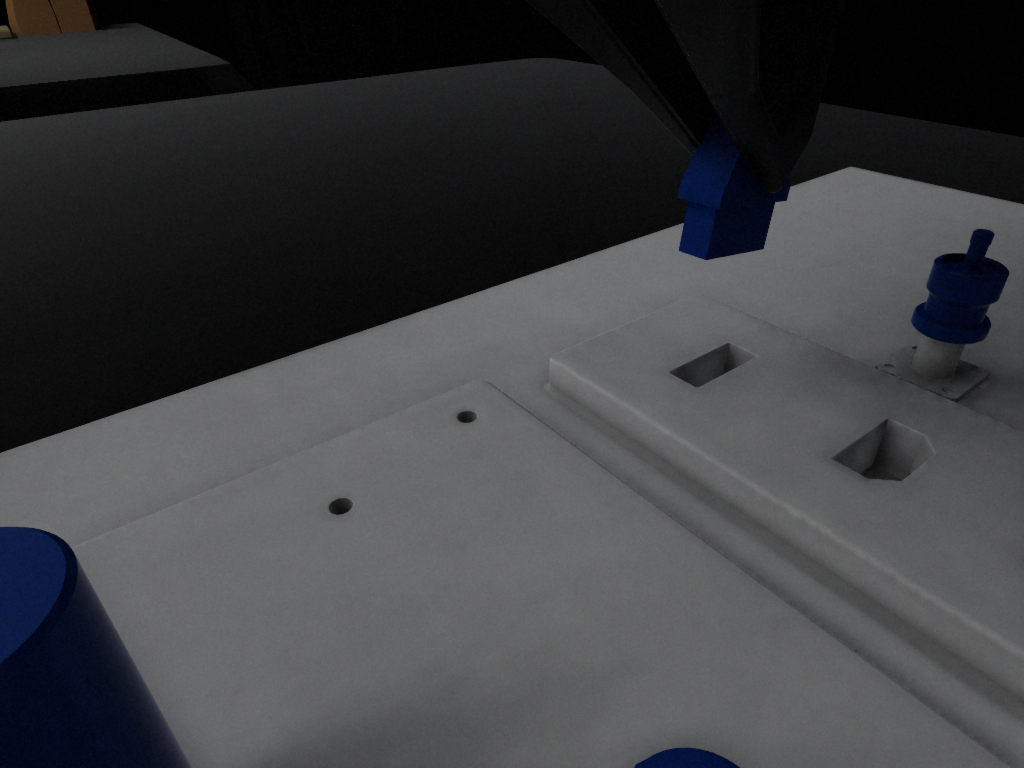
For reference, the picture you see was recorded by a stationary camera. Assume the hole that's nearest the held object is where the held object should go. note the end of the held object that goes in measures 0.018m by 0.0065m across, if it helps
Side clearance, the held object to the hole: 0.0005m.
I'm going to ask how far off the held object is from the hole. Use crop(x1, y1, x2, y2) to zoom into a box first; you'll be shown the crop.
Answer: crop(540, 110, 920, 490)
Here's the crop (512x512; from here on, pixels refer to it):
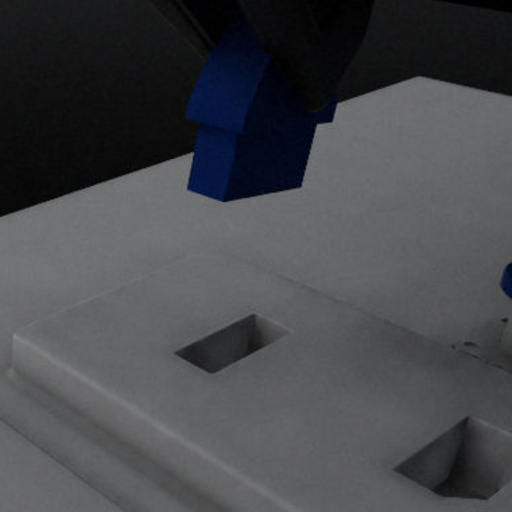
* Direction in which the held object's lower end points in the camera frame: [-0.07, 0.89, 0.45]
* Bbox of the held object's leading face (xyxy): [186, 176, 301, 202]

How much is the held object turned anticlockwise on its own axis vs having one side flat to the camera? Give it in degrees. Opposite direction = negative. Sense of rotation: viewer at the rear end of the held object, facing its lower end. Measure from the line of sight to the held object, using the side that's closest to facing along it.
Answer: -34

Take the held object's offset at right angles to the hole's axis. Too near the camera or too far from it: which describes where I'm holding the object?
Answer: Too far from it.

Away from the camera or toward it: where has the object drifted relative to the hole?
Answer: Away from it

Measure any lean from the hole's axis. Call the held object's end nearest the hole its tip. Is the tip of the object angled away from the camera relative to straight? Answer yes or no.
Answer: no
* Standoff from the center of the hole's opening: 24.6 mm
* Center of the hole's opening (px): (234, 341)
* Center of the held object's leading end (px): (245, 188)
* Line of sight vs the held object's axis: 76°
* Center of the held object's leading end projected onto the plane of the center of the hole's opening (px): (222, 336)

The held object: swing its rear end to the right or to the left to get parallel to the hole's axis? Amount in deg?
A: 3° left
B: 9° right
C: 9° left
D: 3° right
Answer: A

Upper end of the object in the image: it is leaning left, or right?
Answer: right
